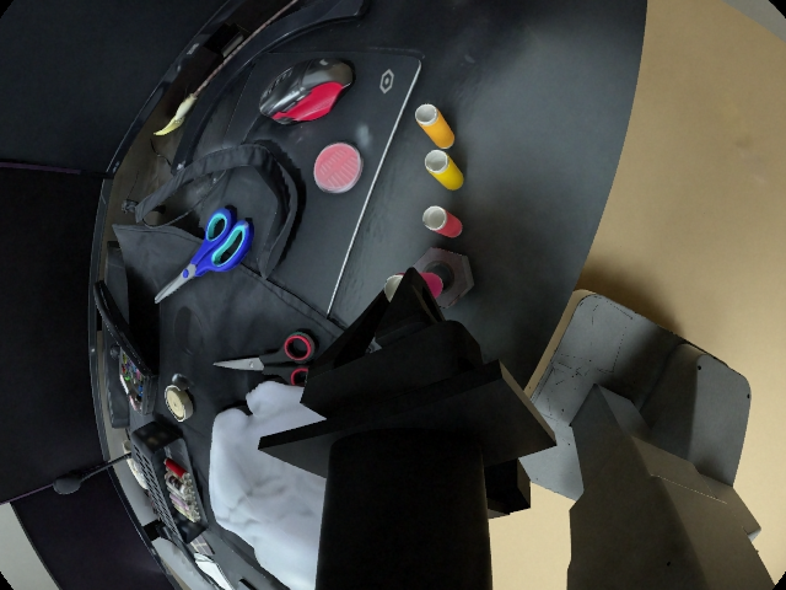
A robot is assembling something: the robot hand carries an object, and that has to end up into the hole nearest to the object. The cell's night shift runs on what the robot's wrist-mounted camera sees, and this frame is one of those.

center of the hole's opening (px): [438, 277]
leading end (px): [431, 285]
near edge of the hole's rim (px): [451, 275]
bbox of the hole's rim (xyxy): [424, 263, 451, 291]
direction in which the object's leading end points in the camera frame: [0.42, -0.07, 0.90]
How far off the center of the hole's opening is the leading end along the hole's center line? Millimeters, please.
Hard to tell at this size: about 13 to 39 mm. A closer look would help.
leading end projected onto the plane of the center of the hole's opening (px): [440, 284]
